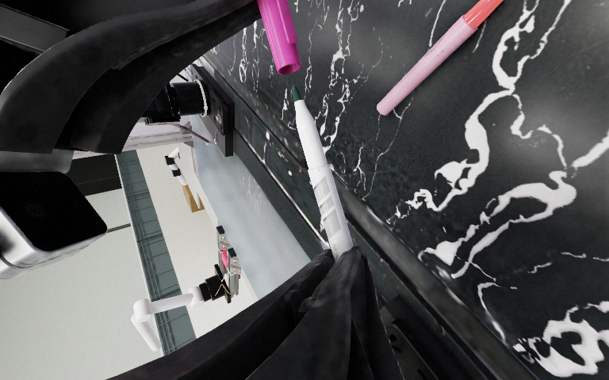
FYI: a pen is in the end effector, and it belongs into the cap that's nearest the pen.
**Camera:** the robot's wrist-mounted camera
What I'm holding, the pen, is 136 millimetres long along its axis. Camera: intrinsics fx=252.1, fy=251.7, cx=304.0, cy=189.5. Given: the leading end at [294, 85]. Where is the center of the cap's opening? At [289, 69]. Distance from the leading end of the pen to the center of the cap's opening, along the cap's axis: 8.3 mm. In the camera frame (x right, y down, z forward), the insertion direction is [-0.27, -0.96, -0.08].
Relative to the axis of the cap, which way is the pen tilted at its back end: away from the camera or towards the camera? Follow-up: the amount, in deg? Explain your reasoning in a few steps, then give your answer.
If it were straight, the pen would be seen about 73° from end-on
It's seen about 74° from end-on
Its back end leans 74 - 73 = 1° away from the camera, so its leading end points towards the camera
Answer: away, 1°

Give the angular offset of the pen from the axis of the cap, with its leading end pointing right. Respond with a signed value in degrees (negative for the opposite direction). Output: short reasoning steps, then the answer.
Leading end at [294, 85]
50 mm back along its center line: [327, 196]
If it were straight, that would be at [324, 197]
The difference has a component of 2.8 px right
At about 2.25 px/mm, that's 2.8 / 2.25 = 1.2 mm
Its back end leans asin(1.2 / 50) = 1° that way, so its leading end points left
Answer: -1

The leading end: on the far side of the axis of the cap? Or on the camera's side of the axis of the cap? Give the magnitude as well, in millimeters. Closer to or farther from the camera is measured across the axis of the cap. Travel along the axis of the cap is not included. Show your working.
Leading end at [294, 85], cap at [289, 69]
Gap along the axis ≈ 8.3 mm
Pushed straight in, it lands at [288, 66]
Its miss has a component of 3.1 px towards the camera
Scale that way ≈ 0.92 px/mm
Offset = 3.1 / 0.92 = 3.4 mm
Answer: camera's side, 3.4 mm
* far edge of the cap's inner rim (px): [290, 73]
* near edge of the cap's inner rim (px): [288, 65]
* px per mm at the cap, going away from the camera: 0.9
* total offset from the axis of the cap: 3.4 mm
